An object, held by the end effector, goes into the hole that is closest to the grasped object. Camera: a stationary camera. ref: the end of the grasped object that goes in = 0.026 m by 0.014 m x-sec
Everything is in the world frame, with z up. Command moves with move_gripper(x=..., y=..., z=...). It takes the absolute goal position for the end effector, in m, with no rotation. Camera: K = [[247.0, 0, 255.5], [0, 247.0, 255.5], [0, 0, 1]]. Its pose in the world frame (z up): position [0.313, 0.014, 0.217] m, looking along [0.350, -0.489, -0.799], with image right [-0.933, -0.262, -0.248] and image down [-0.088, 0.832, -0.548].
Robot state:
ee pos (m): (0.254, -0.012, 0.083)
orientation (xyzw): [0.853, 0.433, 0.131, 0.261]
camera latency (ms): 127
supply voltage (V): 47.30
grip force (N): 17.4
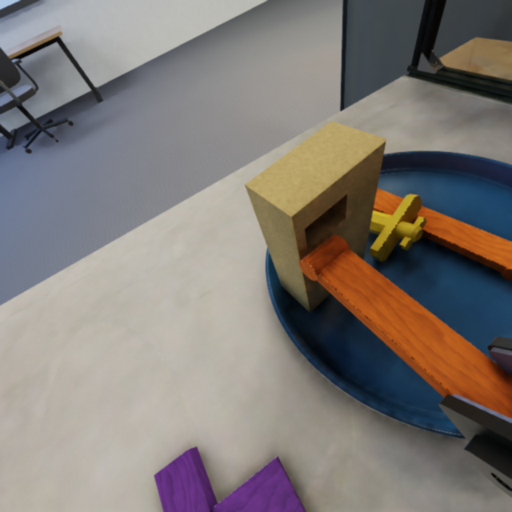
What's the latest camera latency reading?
127 ms
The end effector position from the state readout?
(0.254, -0.012, 0.083)
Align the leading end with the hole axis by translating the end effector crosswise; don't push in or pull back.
move_gripper(x=0.247, y=-0.022, z=0.094)
